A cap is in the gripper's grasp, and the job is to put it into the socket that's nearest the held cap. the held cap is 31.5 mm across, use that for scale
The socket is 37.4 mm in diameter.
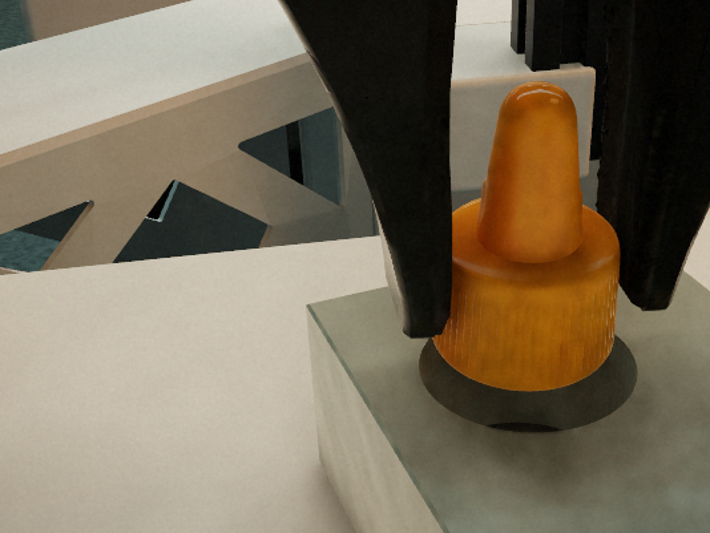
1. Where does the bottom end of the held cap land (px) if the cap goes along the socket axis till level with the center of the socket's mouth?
(520, 352)

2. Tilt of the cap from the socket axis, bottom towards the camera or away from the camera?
away

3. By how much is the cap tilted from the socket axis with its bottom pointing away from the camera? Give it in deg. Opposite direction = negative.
5

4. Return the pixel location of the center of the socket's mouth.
(527, 363)

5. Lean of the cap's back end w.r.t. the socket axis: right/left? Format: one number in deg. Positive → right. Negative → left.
2

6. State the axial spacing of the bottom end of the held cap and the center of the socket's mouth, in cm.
0.42 cm

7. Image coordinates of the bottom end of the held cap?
(521, 332)

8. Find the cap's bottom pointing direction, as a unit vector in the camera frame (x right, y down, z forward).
[0.00, 0.80, 0.60]

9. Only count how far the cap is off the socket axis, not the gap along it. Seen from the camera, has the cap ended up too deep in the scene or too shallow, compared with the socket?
Too deep

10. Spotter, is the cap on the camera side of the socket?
No

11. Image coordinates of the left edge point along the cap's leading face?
(431, 326)
